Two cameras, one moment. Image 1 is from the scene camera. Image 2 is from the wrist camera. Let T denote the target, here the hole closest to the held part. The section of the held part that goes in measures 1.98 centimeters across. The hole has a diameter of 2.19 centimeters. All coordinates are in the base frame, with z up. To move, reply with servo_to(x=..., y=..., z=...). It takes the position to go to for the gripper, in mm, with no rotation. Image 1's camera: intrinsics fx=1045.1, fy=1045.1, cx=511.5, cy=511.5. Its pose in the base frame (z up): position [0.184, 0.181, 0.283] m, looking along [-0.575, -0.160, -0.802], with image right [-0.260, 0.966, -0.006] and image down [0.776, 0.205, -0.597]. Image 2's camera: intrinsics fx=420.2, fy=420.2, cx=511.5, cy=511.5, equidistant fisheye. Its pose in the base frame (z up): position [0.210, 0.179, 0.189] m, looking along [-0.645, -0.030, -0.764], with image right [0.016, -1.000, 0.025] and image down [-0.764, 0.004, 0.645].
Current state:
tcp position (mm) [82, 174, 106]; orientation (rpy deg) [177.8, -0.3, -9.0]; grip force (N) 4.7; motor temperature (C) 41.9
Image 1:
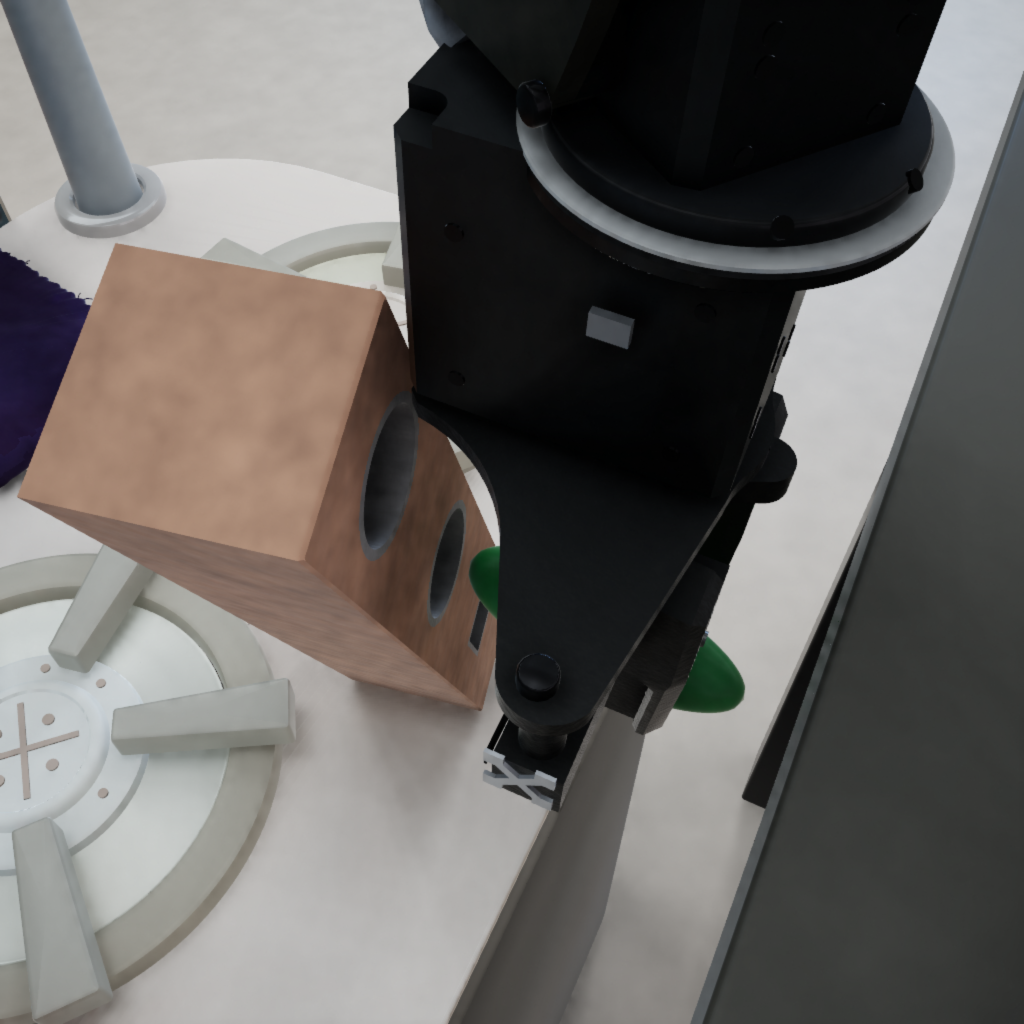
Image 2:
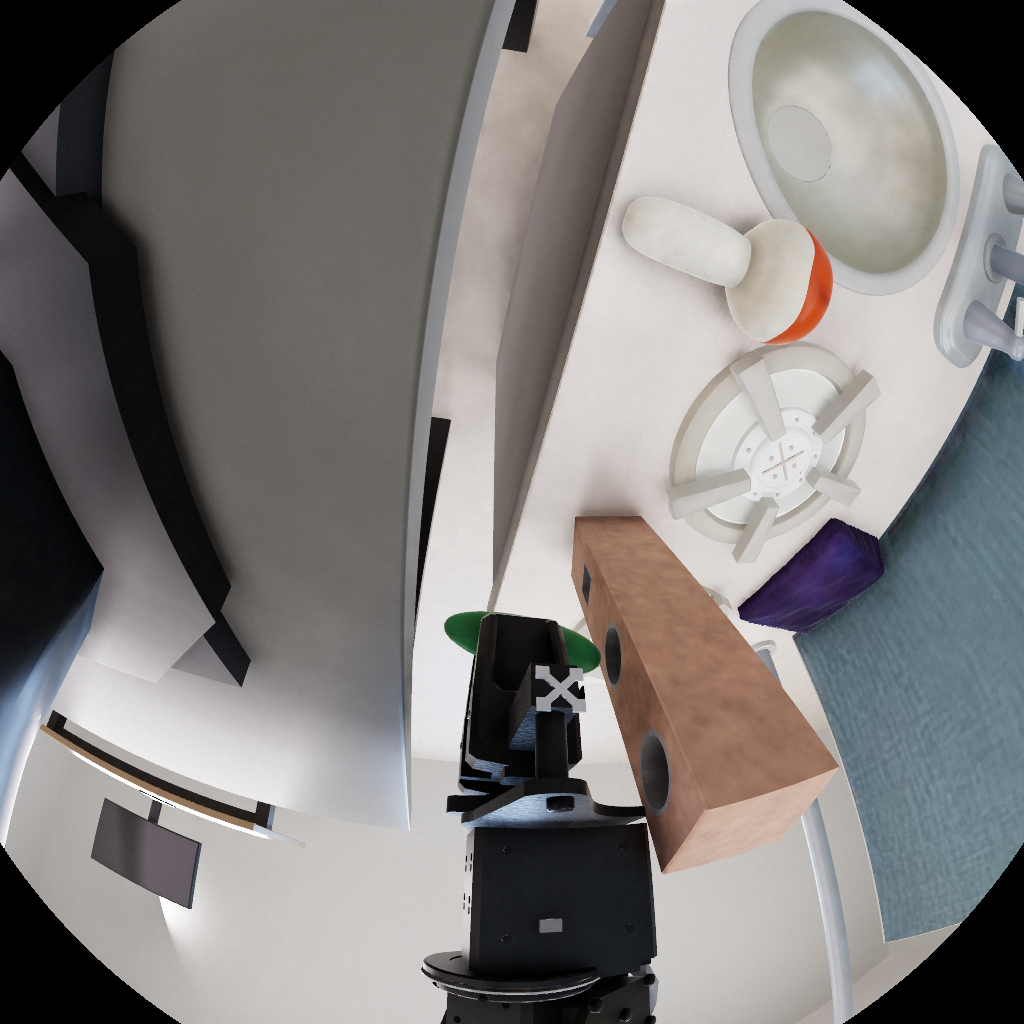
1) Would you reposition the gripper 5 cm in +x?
servo_to(x=132, y=174, z=106)
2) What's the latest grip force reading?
4.7 N
